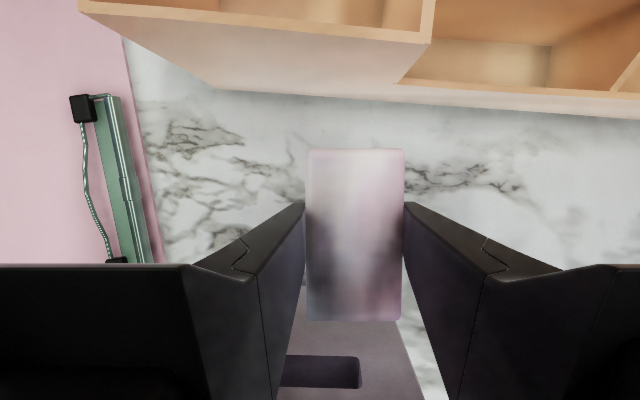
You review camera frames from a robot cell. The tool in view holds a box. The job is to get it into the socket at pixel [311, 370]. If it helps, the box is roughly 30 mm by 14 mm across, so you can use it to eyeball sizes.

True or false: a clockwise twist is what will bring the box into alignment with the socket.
True

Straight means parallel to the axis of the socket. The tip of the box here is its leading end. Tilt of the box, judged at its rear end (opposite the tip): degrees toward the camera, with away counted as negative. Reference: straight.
-2°

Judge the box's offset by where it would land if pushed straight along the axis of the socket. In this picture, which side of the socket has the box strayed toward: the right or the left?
It has strayed toward the right.

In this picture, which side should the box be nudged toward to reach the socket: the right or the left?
It should be nudged toward the left.

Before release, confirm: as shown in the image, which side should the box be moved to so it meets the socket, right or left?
Left

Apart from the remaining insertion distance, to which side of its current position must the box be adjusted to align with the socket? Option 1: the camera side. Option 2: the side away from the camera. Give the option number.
1

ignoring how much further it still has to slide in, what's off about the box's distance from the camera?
it's too far

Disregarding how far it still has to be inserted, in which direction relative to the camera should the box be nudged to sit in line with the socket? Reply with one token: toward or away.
toward

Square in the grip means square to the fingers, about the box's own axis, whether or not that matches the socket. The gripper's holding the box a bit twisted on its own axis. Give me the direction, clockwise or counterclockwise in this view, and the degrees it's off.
Counterclockwise, 3°

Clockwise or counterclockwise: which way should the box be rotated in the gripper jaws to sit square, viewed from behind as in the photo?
Clockwise

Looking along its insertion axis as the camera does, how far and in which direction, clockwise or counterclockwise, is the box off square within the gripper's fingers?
It's 3° counterclockwise off square in the fingers.
